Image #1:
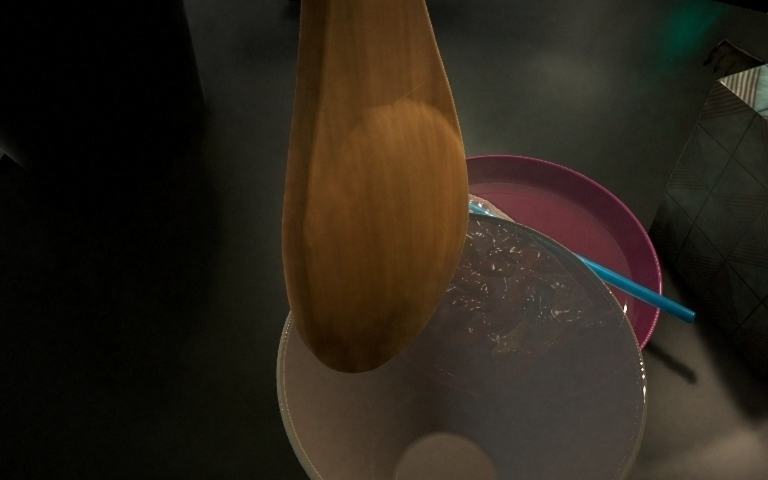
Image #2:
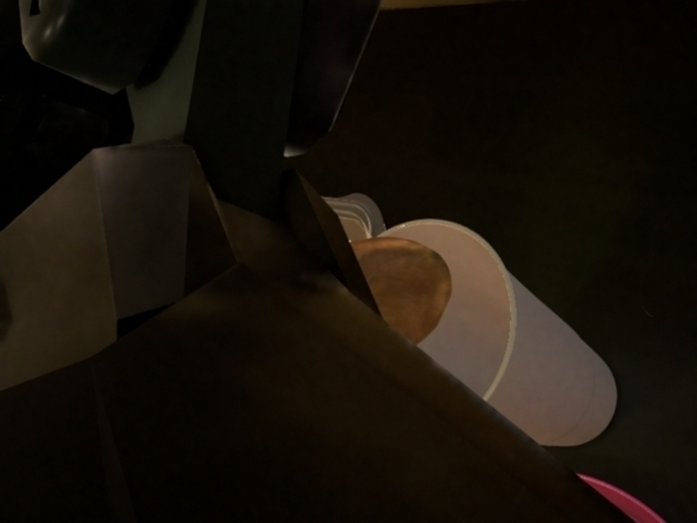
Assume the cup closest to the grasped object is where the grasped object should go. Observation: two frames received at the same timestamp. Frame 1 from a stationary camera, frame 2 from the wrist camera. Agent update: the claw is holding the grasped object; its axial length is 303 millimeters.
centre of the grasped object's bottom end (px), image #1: (389, 351)
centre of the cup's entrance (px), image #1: (453, 350)
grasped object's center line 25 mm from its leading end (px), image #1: (380, 287)
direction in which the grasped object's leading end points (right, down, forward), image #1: [0.09, 0.75, 0.66]
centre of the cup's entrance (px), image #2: (408, 325)
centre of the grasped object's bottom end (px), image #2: (439, 308)
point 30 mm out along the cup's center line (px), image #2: (367, 308)
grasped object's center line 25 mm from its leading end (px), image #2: (410, 304)
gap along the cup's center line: 2.2 mm
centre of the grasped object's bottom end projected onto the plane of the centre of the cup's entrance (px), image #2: (442, 309)
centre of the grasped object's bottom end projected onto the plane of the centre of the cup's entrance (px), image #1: (390, 354)

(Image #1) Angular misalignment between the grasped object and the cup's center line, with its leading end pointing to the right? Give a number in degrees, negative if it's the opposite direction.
0.5

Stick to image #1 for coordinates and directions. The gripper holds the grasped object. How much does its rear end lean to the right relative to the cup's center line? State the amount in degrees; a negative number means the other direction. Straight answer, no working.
-0.5

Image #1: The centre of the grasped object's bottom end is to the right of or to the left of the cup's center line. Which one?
left

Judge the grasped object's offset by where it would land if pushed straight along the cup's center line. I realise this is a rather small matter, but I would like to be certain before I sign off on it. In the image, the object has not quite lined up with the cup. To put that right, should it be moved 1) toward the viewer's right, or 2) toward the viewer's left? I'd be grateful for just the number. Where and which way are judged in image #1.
1

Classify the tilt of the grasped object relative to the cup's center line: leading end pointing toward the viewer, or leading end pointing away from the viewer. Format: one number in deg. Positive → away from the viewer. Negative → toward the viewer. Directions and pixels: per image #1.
-12.2

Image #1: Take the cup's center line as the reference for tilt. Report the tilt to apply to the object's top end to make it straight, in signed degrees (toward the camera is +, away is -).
+12.2°
